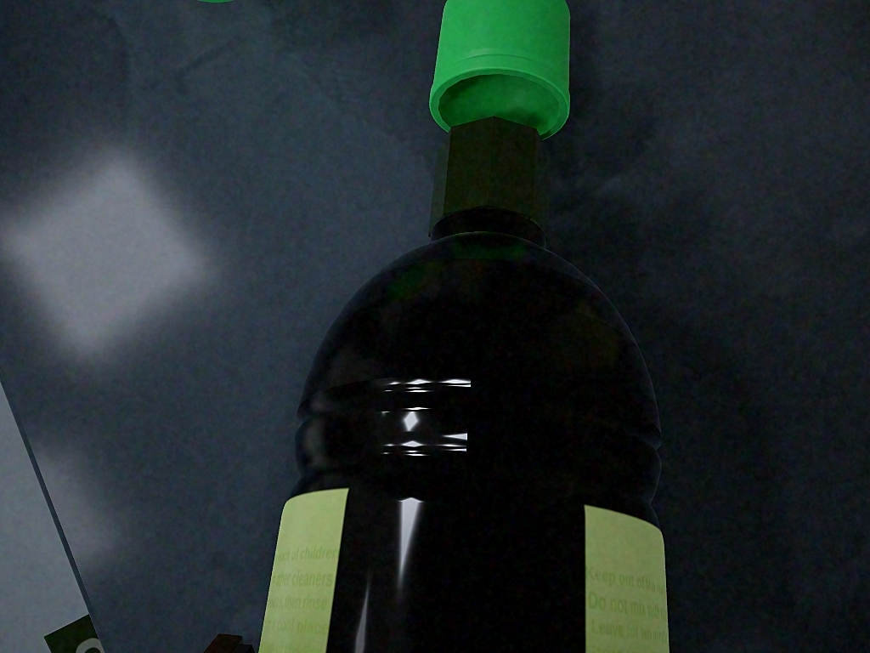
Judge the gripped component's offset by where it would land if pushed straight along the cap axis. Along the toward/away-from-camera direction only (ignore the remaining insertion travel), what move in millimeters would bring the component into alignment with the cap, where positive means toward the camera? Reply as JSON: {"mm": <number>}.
{"mm": 4.7}

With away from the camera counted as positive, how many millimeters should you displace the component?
-4.7 mm

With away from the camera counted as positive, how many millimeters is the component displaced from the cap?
4.7 mm

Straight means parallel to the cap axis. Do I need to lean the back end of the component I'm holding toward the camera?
No.

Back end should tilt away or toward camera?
away

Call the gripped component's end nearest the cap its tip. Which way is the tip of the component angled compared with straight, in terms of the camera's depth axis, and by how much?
Away from the camera, 7°
